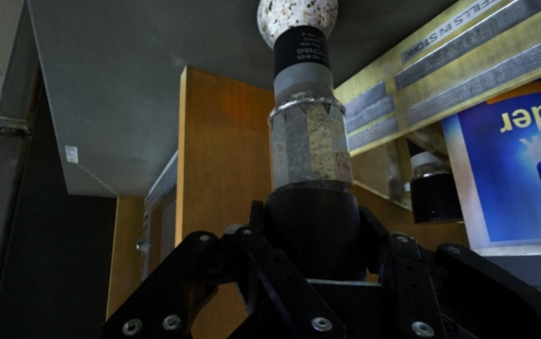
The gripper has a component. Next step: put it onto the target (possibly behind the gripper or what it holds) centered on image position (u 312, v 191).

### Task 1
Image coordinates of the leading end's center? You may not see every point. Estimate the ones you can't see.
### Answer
(309, 197)
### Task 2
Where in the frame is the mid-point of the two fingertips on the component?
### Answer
(305, 216)
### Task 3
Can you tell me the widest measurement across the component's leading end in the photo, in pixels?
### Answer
90
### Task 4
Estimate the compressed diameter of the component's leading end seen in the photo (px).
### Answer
18
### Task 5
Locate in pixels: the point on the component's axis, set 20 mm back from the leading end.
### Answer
(309, 232)
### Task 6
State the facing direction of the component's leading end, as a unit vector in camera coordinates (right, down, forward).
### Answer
[0.05, -0.97, 0.25]
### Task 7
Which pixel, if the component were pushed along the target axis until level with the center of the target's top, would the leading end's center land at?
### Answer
(308, 187)
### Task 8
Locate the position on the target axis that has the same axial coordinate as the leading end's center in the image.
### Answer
(313, 201)
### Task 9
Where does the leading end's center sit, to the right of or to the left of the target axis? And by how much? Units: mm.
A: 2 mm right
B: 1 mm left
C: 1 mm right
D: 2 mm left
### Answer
D
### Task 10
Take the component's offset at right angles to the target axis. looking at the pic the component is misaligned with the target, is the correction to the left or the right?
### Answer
to the right
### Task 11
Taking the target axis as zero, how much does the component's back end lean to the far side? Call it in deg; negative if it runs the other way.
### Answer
0
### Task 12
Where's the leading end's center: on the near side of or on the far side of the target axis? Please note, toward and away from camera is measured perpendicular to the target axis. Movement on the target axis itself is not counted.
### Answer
near side
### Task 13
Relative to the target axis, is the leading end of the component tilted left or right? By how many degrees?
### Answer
5 degrees right
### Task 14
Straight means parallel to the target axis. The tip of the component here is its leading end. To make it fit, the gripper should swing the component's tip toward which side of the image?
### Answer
Left
